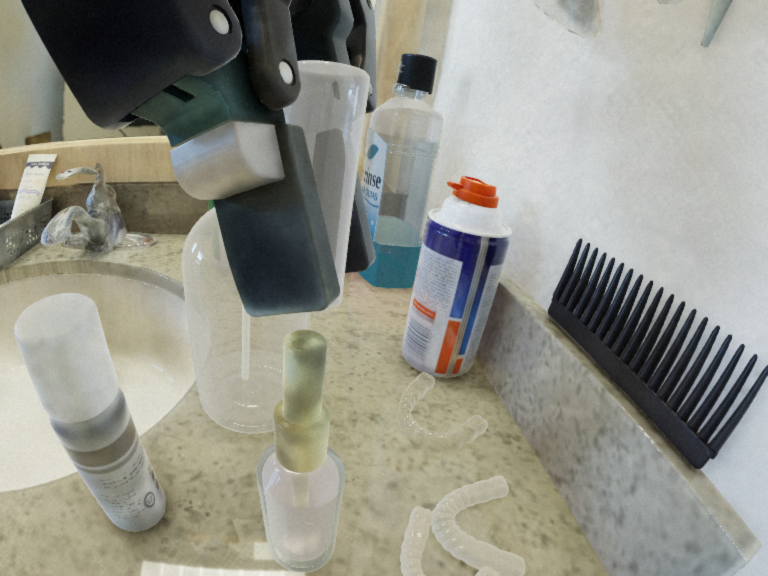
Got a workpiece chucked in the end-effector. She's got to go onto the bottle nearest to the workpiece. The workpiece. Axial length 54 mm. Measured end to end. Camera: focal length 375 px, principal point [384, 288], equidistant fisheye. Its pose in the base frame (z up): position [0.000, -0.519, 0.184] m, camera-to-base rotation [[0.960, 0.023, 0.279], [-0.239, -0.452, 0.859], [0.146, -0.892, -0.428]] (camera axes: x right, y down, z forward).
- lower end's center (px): [300, 295]
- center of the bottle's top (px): [305, 339]
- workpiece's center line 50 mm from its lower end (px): [320, 86]
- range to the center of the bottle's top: 10.1 cm
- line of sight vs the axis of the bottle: 55 degrees
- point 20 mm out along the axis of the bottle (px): [309, 271]
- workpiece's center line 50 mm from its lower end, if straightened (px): [320, 84]
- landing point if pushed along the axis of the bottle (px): [298, 339]

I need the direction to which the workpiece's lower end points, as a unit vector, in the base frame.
[-0.01, -0.06, -1.00]

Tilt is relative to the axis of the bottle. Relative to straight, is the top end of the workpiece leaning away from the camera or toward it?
It leans 4 degrees away from the camera.

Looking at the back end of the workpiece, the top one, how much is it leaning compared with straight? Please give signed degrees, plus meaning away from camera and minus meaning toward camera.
+4°

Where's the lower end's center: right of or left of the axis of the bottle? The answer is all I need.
left

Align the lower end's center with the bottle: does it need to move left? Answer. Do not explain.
no

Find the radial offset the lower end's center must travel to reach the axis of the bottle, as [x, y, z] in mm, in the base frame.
[1.9, -0.2, 0.0]

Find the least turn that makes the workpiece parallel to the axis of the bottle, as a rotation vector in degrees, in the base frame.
[4, 0, 0]
